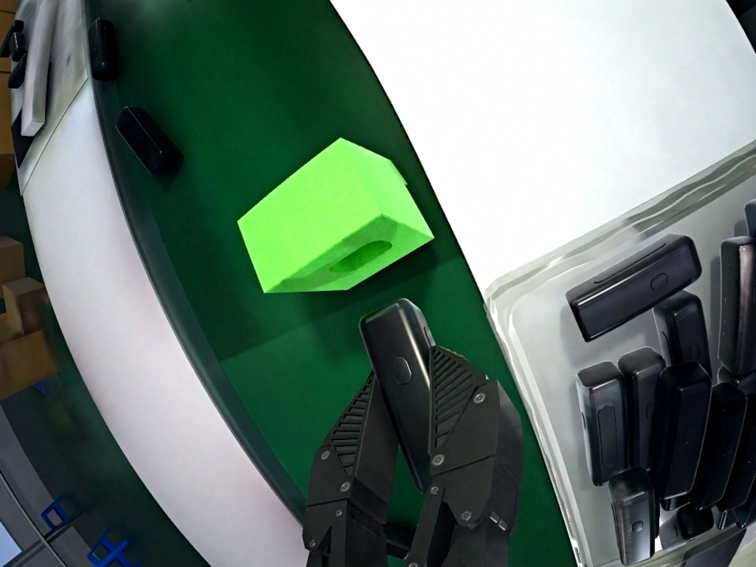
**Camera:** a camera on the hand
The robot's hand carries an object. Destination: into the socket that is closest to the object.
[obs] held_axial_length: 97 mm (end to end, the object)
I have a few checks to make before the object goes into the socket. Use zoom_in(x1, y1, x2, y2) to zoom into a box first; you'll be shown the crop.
zoom_in(220, 140, 530, 450)
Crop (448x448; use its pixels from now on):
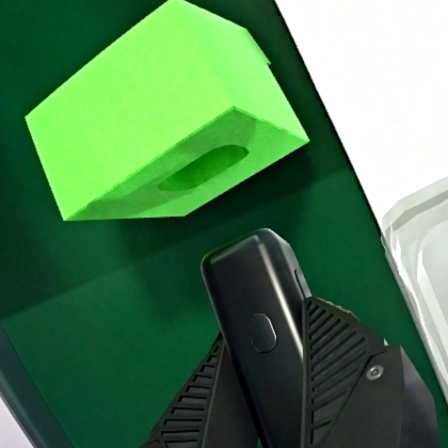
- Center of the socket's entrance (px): (204, 169)
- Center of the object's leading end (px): (243, 247)
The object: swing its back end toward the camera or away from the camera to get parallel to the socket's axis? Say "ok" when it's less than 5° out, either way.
Away
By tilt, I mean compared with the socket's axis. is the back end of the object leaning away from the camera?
no
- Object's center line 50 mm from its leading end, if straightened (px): (301, 364)
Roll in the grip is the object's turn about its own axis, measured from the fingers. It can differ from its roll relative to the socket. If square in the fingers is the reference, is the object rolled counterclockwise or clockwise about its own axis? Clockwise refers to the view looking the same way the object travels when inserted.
Clockwise
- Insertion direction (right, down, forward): [-0.44, -0.88, 0.18]
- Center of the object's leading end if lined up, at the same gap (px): (243, 247)
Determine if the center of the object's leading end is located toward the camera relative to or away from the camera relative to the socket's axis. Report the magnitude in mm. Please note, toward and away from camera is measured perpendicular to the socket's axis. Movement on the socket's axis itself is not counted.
Away, 0.2 mm
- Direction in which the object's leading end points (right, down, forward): [-0.32, -0.85, 0.42]
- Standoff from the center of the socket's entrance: 34.2 mm
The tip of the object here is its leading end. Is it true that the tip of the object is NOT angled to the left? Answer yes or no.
yes
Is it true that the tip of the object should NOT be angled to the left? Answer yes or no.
no
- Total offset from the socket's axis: 0.2 mm
